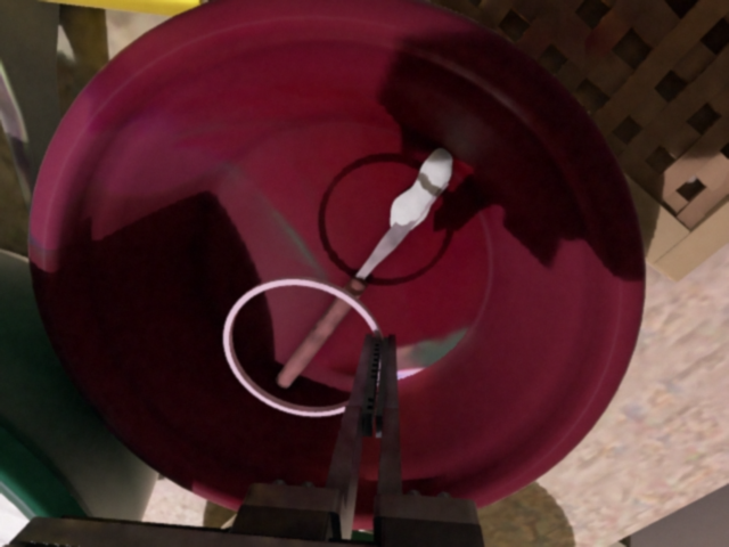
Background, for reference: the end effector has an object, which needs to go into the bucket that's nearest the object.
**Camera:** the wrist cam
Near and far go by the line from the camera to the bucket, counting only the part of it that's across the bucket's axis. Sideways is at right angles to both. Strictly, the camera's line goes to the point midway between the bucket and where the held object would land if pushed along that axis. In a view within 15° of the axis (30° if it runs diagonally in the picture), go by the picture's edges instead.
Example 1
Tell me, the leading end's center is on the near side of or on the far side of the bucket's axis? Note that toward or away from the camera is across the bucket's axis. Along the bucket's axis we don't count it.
Far side

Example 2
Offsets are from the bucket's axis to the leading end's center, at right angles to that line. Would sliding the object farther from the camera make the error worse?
Yes

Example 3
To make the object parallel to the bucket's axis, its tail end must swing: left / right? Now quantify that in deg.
1 deg right
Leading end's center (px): (305, 349)
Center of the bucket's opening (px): (318, 343)
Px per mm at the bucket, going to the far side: 1.5
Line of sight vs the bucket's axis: 37 deg
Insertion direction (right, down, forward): [0.08, -0.41, 0.91]
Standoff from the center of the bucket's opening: 3.6 mm
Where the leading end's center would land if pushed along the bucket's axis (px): (306, 345)
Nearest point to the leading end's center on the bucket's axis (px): (317, 347)
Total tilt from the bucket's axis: 1 deg
